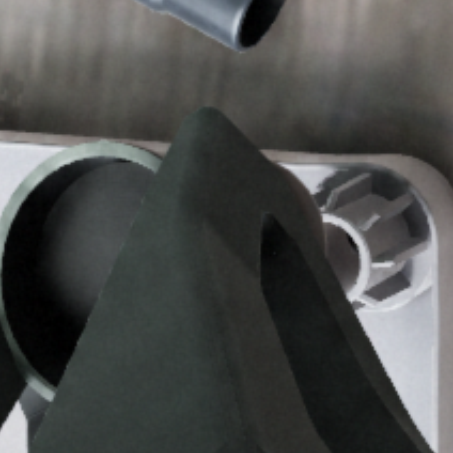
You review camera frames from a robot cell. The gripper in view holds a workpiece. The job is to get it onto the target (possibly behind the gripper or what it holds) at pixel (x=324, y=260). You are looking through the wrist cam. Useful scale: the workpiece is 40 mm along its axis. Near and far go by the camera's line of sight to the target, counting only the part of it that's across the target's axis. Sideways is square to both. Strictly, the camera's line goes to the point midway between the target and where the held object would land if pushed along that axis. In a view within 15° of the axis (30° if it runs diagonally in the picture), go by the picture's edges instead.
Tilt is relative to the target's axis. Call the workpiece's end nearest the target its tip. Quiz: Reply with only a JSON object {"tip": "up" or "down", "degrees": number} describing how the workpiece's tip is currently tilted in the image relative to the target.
{"tip": "down", "degrees": 5}

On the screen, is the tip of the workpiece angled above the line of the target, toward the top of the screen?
No

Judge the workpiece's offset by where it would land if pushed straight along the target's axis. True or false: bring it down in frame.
True

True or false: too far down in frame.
False
